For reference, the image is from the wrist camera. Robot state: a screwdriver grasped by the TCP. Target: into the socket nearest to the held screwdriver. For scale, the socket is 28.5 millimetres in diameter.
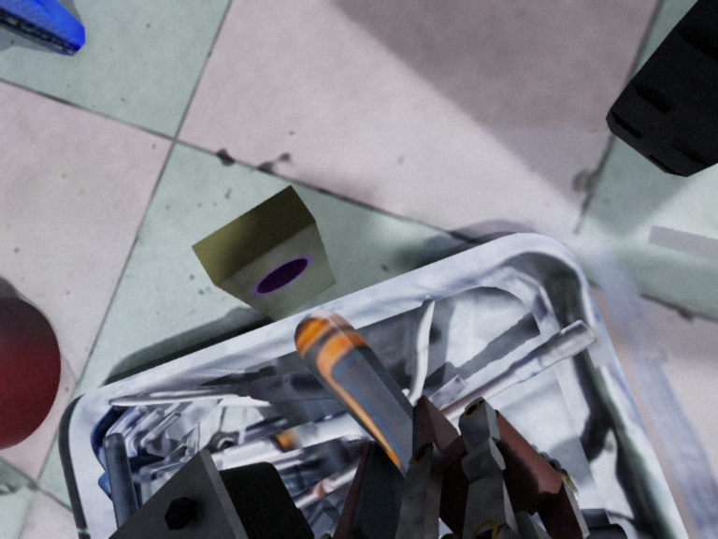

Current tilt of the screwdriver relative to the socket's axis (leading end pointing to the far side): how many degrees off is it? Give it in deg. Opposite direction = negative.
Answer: +4

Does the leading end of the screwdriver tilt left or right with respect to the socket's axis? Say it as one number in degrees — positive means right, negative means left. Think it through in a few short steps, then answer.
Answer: Leading end at (306, 318)
50 mm back along its center line: (376, 401)
If it were straight, that would be at (365, 409)
The difference has a component of 13.1 px right
At about 2.27 px/mm, that's 13.1 / 2.27 = 5.8 mm
Its back end leans asin(5.8 / 50) = 7° that way, so its leading end points left
Final answer: -7
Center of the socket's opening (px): (283, 276)
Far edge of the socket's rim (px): (287, 283)
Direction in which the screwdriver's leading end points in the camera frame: [-0.65, -0.71, 0.27]
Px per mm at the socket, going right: 2.1
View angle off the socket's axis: 72°
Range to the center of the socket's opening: 20.4 cm
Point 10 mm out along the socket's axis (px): (293, 292)
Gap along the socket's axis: 24.4 mm
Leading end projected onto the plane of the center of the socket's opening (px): (280, 276)
